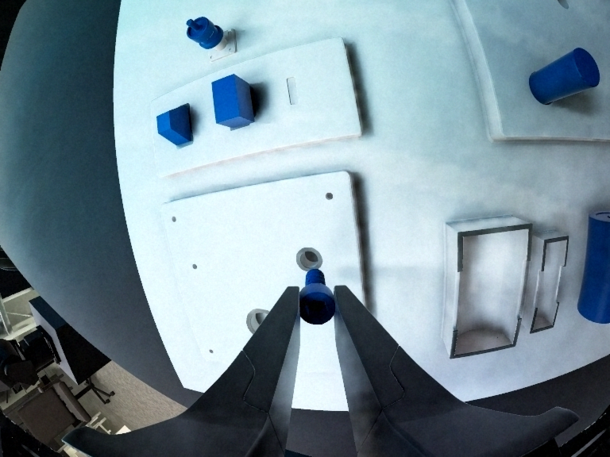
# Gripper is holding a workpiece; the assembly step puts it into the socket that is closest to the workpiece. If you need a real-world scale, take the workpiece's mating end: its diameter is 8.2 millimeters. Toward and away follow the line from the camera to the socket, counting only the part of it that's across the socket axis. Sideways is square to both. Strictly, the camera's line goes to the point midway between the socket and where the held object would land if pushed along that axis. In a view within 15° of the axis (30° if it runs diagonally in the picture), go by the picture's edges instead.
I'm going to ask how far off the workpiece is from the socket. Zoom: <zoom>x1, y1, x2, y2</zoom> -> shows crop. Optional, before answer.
<zoom>260, 230, 360, 330</zoom>
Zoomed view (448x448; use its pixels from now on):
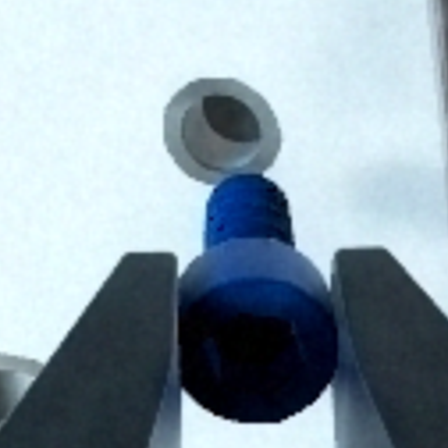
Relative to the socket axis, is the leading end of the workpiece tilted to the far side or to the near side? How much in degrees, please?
Far side, 7°
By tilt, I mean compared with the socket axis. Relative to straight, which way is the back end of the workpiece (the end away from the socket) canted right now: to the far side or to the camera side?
Camera side
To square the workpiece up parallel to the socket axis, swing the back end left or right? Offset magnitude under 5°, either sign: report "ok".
Left
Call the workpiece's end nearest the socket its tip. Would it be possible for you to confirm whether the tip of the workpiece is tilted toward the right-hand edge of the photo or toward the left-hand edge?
It is tilted toward the left-hand edge.
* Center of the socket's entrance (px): (220, 133)
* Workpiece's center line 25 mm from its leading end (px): (254, 332)
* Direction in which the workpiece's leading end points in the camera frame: [0.01, -0.20, 0.98]
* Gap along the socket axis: 13.7 mm
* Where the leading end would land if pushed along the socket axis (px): (272, 162)
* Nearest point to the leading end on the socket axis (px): (189, 178)
